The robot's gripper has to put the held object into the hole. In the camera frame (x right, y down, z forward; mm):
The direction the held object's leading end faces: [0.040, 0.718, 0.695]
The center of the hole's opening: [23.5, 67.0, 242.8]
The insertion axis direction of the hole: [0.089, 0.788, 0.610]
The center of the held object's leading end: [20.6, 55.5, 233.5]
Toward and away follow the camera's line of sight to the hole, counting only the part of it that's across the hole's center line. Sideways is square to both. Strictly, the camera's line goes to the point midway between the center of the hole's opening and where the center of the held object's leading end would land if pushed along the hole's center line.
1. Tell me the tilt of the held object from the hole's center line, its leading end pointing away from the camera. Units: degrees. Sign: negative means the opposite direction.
+6
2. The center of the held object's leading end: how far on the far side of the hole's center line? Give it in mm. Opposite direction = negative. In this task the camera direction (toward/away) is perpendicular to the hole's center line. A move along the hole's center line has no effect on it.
0
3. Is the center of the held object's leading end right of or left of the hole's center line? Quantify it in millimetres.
Left, 2 mm
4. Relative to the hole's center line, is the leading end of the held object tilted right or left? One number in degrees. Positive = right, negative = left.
-3
